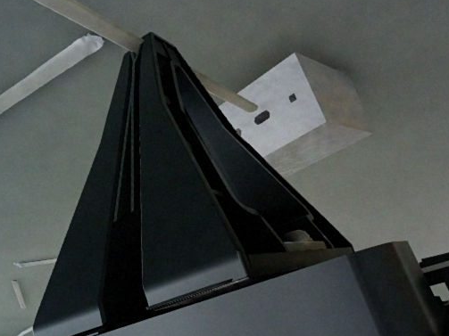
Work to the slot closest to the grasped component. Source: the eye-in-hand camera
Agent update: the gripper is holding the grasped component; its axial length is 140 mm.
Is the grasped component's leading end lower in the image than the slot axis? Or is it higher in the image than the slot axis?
Higher
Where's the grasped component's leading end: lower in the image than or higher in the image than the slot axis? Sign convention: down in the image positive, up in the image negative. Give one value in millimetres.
-3
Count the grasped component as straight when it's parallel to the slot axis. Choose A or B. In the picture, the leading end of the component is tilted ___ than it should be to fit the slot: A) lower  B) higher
A
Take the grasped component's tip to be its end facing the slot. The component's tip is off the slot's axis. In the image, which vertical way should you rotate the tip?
Up
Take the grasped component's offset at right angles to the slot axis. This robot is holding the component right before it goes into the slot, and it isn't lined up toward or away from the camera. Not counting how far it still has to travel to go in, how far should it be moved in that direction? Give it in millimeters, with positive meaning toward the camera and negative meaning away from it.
+2 mm
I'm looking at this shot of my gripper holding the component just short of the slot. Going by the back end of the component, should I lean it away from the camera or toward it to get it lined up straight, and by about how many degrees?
Away from the camera, 8°
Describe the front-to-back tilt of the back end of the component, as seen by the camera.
Leaning toward the camera
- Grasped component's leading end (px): (254, 110)
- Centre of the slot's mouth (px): (261, 117)
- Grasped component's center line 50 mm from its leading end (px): (191, 75)
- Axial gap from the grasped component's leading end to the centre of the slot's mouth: 4 mm
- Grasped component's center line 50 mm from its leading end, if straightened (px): (172, 91)
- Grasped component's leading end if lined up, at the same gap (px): (257, 116)
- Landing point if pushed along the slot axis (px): (259, 111)
